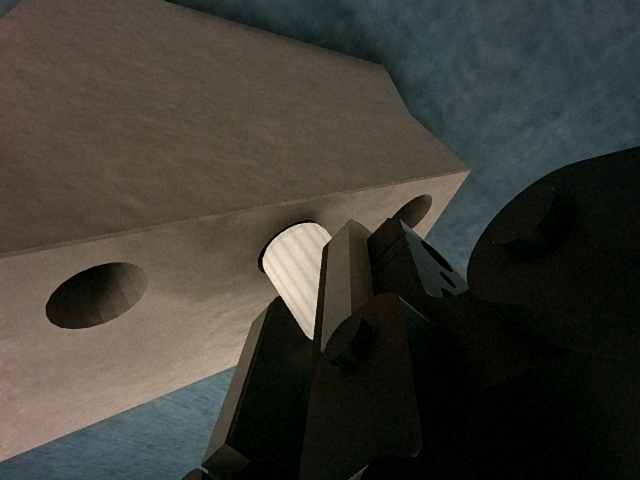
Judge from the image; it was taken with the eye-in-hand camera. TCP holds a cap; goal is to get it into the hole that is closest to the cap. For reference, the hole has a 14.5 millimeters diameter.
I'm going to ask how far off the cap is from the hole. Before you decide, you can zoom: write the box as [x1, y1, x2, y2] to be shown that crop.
[210, 180, 340, 310]
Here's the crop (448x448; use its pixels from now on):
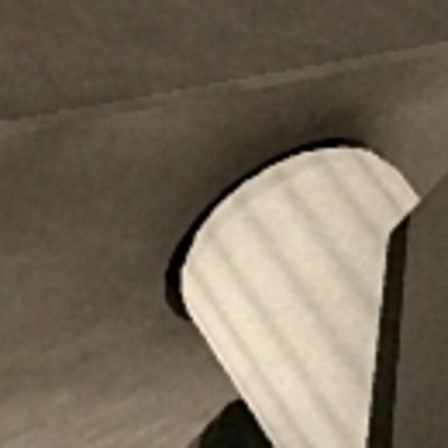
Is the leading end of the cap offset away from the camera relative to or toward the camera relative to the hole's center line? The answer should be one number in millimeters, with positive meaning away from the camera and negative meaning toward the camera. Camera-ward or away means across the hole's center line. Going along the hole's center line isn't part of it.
-1.6
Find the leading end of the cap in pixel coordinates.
(280, 222)
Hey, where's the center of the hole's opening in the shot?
(277, 233)
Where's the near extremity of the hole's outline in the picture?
(236, 180)
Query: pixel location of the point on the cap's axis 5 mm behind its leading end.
(326, 289)
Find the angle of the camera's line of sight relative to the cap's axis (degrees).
60.4
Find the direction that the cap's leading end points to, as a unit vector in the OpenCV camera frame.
[-0.52, -0.71, 0.47]
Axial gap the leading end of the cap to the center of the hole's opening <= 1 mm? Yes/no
Yes
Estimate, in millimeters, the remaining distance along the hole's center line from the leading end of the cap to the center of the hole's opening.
0.4 mm
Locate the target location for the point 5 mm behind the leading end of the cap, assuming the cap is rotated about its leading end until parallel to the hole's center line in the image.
(329, 287)
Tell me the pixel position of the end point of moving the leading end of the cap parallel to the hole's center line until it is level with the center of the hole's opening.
(276, 217)
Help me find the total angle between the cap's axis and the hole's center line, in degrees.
2.3
